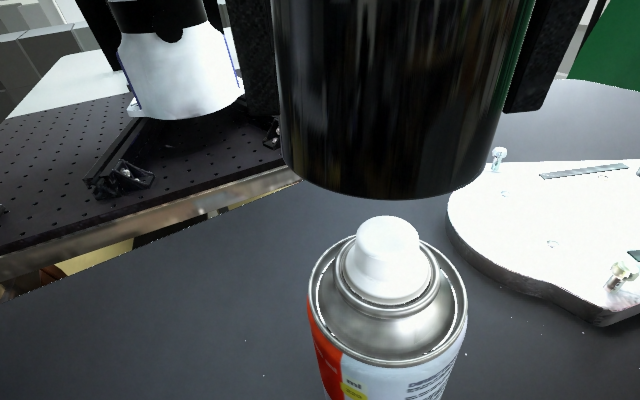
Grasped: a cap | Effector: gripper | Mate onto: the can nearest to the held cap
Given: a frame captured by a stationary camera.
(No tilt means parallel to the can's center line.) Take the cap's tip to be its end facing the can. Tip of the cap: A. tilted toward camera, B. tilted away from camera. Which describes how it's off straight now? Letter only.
A

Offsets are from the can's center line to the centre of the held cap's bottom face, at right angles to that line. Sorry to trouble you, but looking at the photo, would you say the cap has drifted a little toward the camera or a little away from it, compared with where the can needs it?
away

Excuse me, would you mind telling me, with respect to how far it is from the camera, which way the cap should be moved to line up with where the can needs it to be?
Nearer the camera

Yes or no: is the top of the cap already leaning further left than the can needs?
no

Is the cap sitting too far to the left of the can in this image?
Yes
